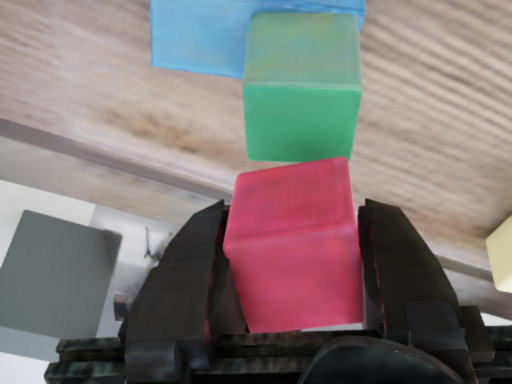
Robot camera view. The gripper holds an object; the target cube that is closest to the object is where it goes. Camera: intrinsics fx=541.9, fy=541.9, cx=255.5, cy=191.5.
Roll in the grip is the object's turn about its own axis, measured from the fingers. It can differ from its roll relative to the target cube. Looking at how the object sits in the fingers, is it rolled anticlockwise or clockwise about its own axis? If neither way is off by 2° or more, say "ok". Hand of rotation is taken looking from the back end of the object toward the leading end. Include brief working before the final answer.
Across its leading end, its midline runs from [246, 216] to [354, 202]
Square in the fingers, that would run from [245, 212] to [354, 207]
So it's rolled about 6° anticlockwise
=> Anticlockwise
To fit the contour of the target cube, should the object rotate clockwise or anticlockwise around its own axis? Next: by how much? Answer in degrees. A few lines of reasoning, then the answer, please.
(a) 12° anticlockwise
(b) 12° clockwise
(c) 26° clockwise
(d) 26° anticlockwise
Across its leading end, its midline runs from [246, 216] to [354, 202]
Matched to the target cube, that would run from [245, 207] to [354, 211]
So it's rolled about 12° anticlockwise
=> b
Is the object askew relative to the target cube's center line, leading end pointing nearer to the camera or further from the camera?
Further
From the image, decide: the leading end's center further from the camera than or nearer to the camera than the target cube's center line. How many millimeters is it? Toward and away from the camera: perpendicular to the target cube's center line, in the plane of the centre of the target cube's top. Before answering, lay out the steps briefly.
Leading end at [299, 209], target cube at [300, 128]
Gap along the axis ≈ 13.1 mm
Pushed straight on, it lands at [300, 172]
Its miss has a component of 43.6 px further from the camera
Scale that way ≈ 2.41 px/mm
Offset = 43.6 / 2.41 = 18.1 mm
=> 18.1 mm further
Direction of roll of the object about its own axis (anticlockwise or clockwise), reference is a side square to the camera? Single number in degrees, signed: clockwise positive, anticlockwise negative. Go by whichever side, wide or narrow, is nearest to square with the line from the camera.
-10
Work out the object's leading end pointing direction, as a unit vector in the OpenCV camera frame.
[0.07, -0.56, 0.83]
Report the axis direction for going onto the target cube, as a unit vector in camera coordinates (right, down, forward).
[0.07, -0.80, 0.60]
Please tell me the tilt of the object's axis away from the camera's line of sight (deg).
36
